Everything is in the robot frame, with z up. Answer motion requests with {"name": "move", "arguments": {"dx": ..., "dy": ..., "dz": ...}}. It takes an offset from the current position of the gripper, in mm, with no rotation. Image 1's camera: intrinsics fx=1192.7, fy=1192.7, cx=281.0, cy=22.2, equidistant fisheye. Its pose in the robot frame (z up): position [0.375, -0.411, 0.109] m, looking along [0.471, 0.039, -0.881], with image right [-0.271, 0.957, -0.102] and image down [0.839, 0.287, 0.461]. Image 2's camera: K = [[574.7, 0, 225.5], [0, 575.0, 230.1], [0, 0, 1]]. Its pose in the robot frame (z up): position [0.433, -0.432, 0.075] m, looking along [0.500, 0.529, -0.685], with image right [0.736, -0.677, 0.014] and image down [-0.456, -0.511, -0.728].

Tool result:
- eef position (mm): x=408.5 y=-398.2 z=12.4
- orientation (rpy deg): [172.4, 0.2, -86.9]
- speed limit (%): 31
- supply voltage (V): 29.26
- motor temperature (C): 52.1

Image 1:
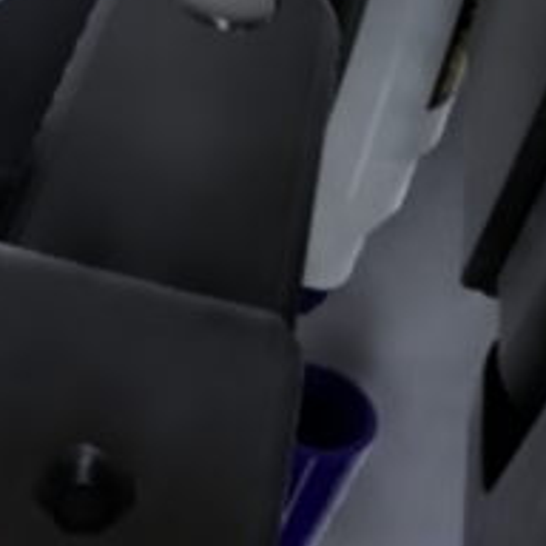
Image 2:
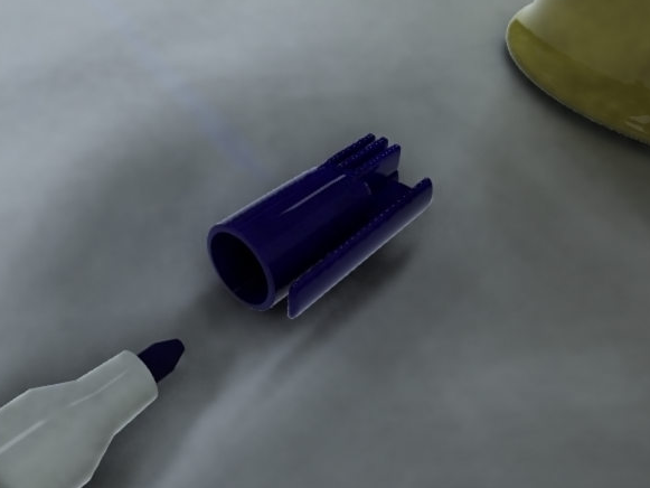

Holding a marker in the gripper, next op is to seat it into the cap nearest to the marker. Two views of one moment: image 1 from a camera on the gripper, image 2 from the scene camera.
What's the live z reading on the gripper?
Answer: 12.4 mm

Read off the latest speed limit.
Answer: 31%

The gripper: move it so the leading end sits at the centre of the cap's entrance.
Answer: {"name": "move", "arguments": {"dx": 16.7, "dy": 6.6, "dz": -2.7}}
